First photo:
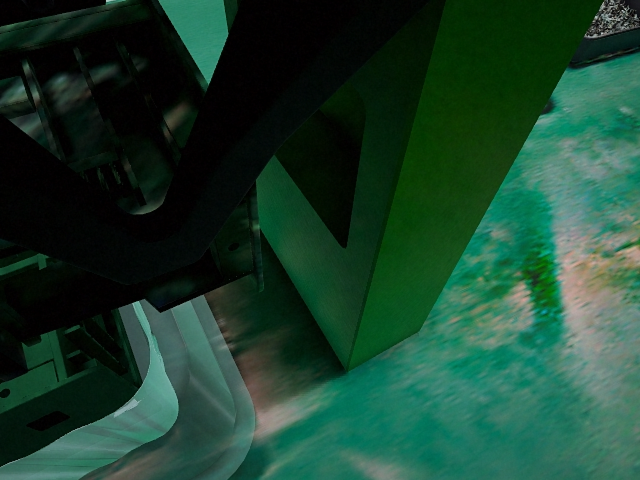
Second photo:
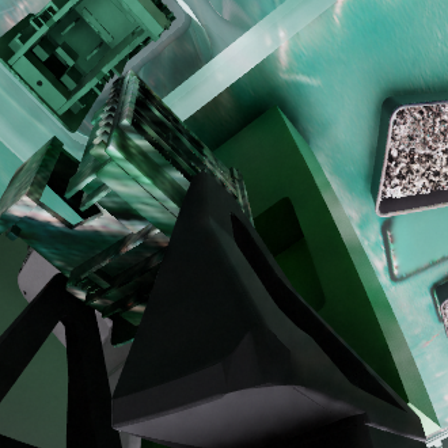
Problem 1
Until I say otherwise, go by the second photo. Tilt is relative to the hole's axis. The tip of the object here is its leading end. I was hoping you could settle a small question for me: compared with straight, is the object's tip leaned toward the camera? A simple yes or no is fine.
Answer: No
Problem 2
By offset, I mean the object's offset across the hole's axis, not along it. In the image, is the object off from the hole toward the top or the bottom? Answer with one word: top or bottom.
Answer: bottom
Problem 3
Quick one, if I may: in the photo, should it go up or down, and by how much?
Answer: Up, 5 mm
